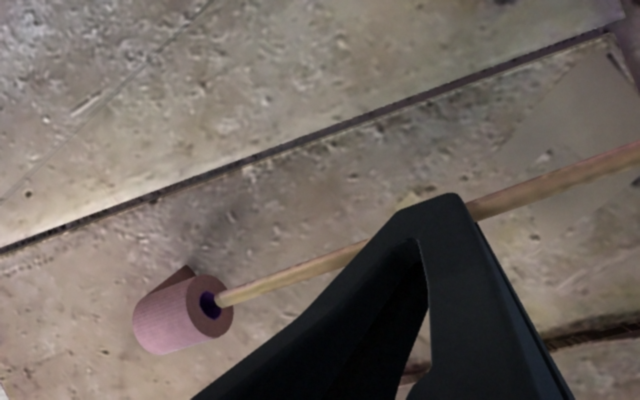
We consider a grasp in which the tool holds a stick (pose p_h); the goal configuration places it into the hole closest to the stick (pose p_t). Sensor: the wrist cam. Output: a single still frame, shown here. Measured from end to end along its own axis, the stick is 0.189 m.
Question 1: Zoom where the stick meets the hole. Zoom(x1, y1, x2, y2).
zoom(180, 250, 320, 390)
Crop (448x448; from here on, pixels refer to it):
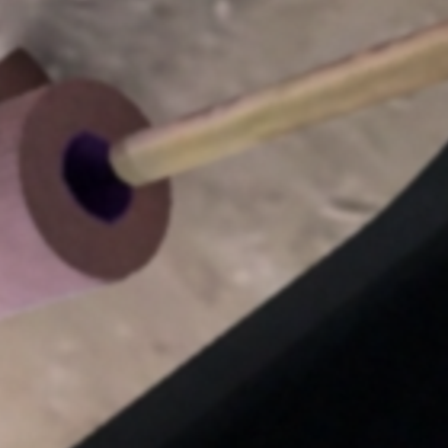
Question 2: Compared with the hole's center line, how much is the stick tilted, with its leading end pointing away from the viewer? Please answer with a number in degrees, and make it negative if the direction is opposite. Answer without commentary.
0
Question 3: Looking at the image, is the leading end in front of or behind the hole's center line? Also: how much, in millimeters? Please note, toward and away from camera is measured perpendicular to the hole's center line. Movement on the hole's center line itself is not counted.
behind, 2.6 mm
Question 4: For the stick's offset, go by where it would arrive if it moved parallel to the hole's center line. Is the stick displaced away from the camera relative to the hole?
Yes
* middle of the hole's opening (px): (97, 177)
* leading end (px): (128, 162)
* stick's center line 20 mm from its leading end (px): (315, 96)
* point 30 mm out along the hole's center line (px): (388, 75)
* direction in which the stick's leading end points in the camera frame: [-0.78, 0.33, 0.53]
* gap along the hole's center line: 1.1 mm
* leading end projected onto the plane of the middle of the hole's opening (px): (118, 166)
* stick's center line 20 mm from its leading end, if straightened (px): (314, 96)
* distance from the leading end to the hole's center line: 2.6 mm
